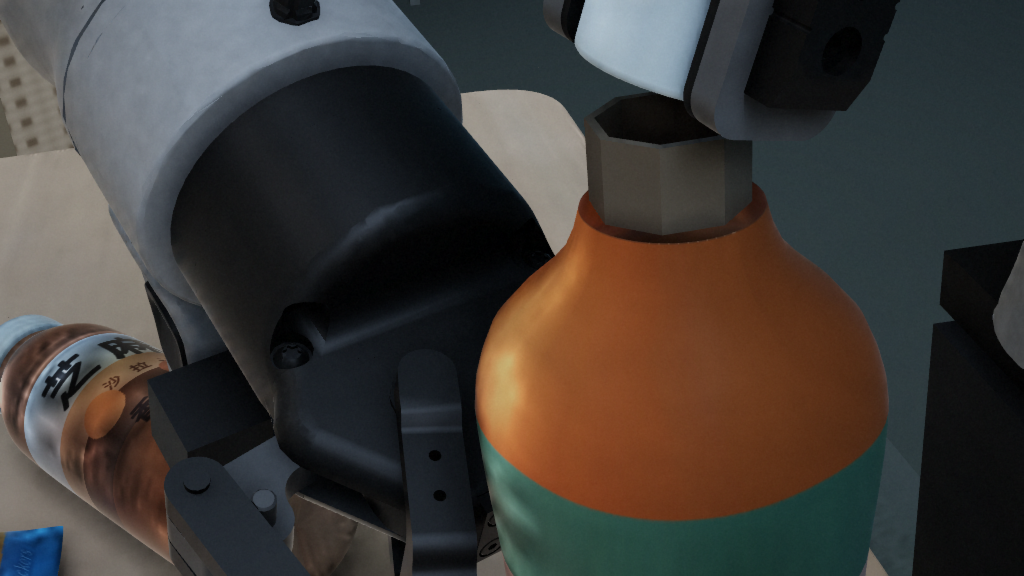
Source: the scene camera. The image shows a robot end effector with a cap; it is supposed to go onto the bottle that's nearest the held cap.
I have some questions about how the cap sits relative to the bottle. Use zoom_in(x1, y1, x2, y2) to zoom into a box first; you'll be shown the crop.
zoom_in(530, 0, 850, 320)
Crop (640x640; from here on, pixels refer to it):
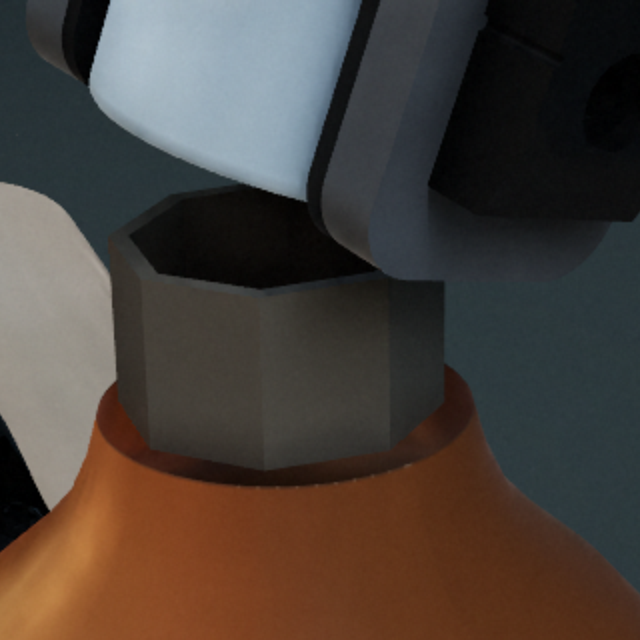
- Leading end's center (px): x=284, y=146
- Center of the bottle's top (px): x=274, y=233
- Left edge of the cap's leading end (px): x=85, y=90
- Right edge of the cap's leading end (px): x=484, y=202
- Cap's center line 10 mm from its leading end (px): x=327, y=11
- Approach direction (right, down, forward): [0.08, 0.88, 0.47]
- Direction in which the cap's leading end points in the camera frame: [-0.25, 0.88, 0.41]
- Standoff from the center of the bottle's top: 6.7 mm
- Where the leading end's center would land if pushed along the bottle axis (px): x=286, y=234

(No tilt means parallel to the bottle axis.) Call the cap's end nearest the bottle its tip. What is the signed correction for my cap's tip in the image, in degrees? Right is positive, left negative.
18°

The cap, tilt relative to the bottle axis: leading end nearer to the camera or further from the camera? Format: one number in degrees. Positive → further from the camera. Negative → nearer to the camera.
-5

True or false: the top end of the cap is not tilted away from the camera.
False

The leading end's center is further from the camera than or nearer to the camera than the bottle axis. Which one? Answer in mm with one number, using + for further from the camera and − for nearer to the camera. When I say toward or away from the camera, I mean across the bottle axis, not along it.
-0.4
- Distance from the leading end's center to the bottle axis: 1.0 mm
